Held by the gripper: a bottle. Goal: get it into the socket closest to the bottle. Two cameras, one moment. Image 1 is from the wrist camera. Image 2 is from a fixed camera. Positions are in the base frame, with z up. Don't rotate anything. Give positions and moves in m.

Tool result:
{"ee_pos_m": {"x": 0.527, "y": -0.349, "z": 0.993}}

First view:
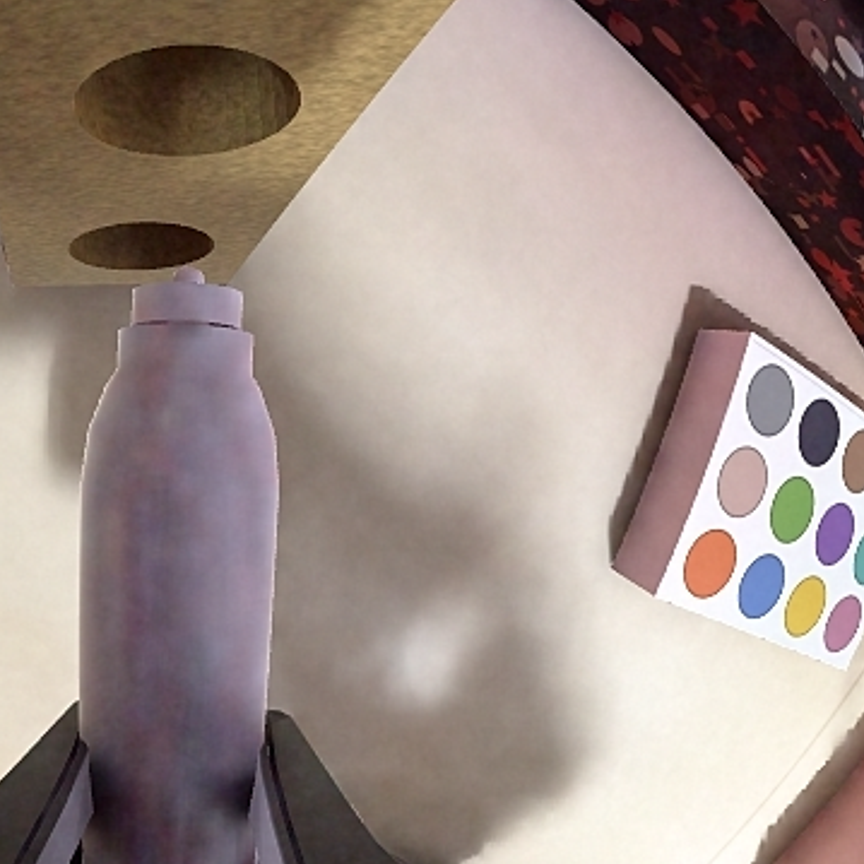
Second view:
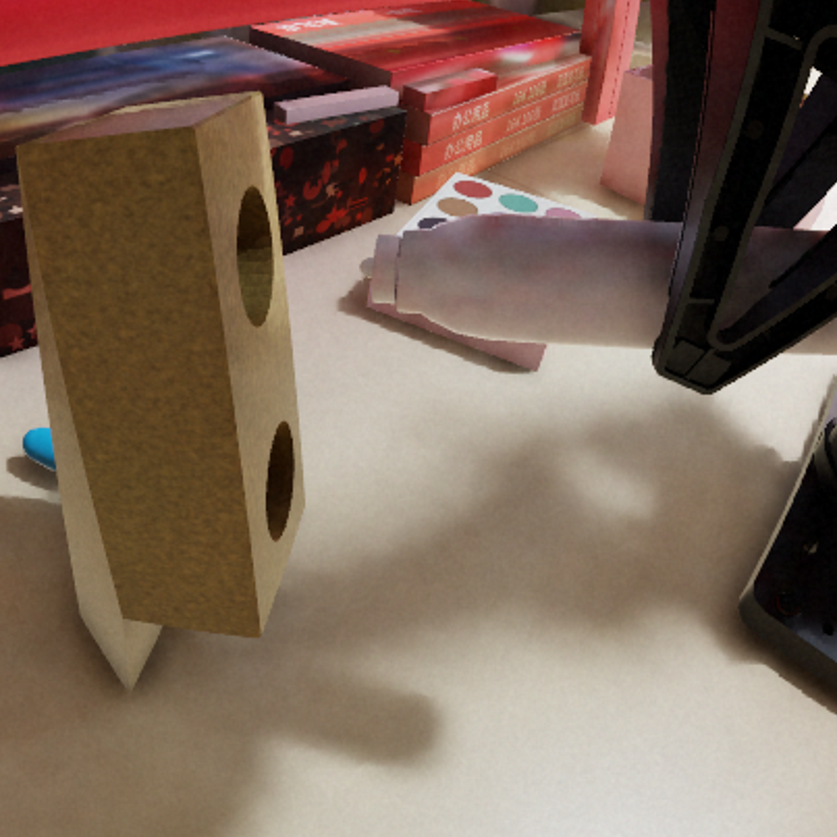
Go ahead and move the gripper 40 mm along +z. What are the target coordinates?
{"x": 0.527, "y": -0.349, "z": 1.033}
